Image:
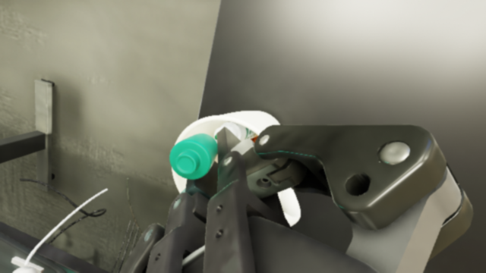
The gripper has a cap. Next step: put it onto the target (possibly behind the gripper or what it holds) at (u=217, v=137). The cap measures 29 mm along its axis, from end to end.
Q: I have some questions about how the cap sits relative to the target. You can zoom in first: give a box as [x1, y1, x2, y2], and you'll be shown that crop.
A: [150, 90, 250, 190]
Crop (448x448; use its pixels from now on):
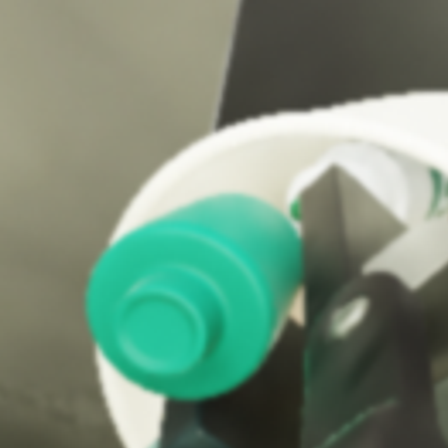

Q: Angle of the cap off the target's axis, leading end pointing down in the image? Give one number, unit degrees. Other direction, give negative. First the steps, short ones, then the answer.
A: Leading end at (239, 256)
20 mm back along its center line: (182, 302)
If it were straight, that would be at (159, 312)
The difference has a component of 11.0 px up in the image
At about 9.23 px/mm, that's 11.0 / 9.23 = 1.2 mm
Its tail end leans asin(1.2 / 20) = 3° that way, so its leading end points down in the image
=> 3

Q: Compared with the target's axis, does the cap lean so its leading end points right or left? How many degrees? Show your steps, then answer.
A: Leading end at (239, 256)
20 mm back along its center line: (182, 302)
If it were straight, that would be at (159, 312)
The difference has a component of 23.1 px right
At about 9.0 px/mm, that's 23.1 / 9.0 = 2.6 mm
Its tail end leans asin(2.6 / 20) = 7° that way, so its leading end points left
=> left, 7°

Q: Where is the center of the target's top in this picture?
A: (300, 212)

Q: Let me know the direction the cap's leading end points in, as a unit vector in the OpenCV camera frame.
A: [0.13, -0.19, 0.97]

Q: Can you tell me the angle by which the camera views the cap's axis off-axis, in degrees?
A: 21°

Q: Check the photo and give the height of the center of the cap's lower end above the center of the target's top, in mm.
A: 19.7 mm

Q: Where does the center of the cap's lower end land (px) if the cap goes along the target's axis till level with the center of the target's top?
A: (297, 215)
